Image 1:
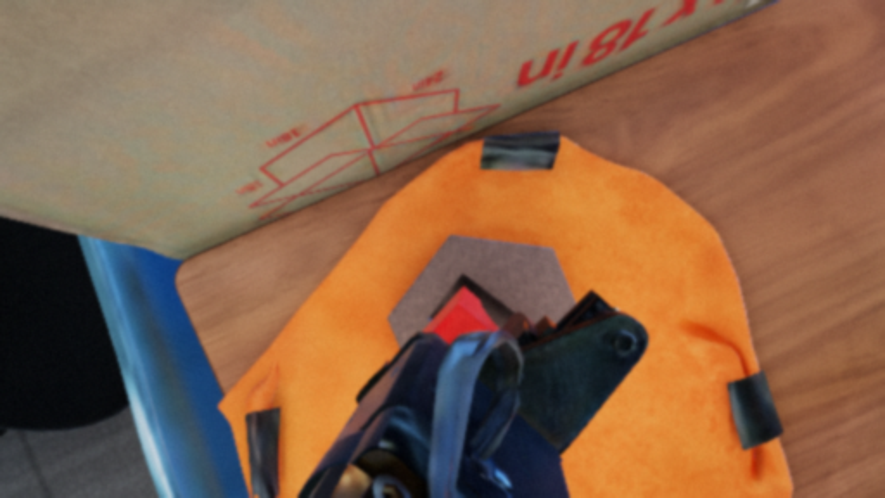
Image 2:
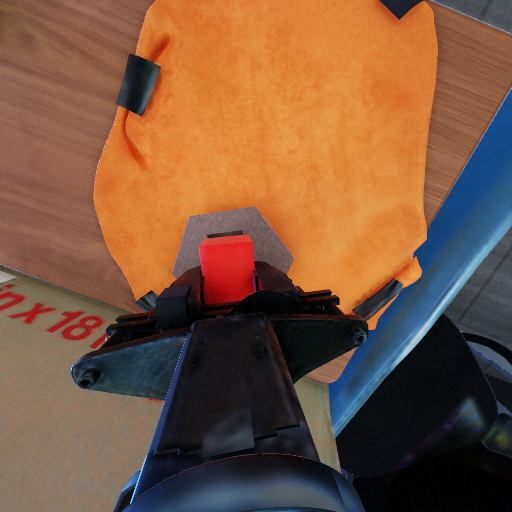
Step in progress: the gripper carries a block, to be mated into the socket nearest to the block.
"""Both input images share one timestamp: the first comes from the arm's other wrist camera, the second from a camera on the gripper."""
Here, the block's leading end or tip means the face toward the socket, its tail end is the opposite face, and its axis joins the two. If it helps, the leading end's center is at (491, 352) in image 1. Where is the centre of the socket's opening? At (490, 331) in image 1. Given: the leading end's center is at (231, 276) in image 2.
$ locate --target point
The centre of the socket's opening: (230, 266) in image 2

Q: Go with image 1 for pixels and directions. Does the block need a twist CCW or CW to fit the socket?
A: It needs a 3.9° twist CCW.
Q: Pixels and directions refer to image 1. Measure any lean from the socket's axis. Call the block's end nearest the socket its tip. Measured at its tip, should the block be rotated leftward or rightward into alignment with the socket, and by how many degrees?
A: Leftward, 7.9°
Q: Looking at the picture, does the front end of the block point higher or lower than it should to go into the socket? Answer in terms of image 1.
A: higher
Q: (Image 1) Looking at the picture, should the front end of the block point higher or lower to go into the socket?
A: lower
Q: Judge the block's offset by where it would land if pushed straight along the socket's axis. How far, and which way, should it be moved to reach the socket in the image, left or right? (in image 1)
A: 3.8 mm right
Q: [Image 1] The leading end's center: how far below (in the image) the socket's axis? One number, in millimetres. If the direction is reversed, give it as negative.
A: 4.4
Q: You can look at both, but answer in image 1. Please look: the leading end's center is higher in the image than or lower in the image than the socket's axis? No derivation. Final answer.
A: lower
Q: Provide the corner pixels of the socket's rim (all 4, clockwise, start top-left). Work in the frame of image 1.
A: (462, 273), (553, 342), (519, 389), (427, 319)
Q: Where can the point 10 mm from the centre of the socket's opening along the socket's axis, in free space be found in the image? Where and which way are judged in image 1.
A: (494, 335)
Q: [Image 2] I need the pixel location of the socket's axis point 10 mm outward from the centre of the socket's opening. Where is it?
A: (228, 270)
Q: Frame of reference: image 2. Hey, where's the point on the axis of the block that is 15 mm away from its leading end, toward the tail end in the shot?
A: (231, 284)
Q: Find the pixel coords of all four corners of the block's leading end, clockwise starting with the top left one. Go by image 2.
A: (205, 238), (248, 234), (254, 310), (216, 315)
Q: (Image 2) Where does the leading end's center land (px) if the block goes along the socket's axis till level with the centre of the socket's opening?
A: (237, 266)
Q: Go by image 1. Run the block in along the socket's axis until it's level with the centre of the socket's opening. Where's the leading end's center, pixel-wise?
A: (483, 339)
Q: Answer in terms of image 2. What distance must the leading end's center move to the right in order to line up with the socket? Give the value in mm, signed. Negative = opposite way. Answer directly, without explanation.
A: -5.8
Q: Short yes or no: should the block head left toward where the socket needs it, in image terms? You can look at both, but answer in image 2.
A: Yes
